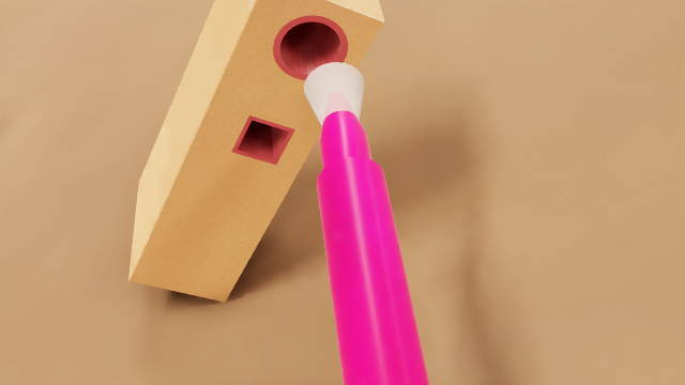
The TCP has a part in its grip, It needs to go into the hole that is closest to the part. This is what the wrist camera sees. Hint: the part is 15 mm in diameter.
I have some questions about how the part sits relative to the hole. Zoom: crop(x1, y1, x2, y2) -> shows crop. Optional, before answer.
crop(200, 0, 460, 260)
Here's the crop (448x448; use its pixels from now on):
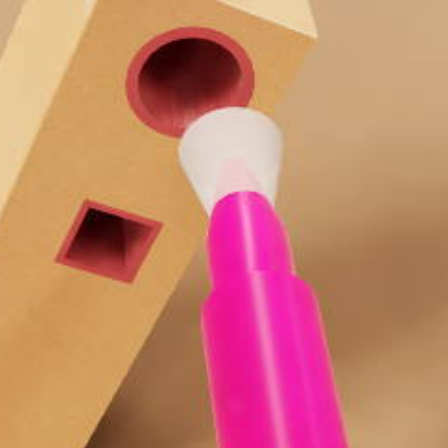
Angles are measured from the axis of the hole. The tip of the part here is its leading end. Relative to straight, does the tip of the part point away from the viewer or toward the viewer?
toward
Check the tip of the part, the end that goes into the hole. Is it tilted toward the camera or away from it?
Toward the camera
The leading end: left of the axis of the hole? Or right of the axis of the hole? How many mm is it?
right, 4 mm
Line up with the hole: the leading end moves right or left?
left
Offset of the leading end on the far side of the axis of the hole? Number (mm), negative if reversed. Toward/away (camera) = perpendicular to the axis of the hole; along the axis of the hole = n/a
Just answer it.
+2
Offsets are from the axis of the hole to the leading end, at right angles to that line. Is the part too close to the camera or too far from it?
Too far
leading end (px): (229, 141)
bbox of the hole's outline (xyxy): [137, 37, 242, 128]
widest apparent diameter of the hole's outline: 105 px
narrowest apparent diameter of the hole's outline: 90 px
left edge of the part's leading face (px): (181, 149)
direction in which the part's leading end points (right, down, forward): [-0.12, -0.72, 0.69]
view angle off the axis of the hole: 32°
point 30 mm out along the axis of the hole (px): (209, 203)
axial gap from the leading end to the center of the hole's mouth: 14 mm
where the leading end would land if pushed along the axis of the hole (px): (219, 89)
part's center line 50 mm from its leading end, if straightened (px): (273, 380)
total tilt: 4°
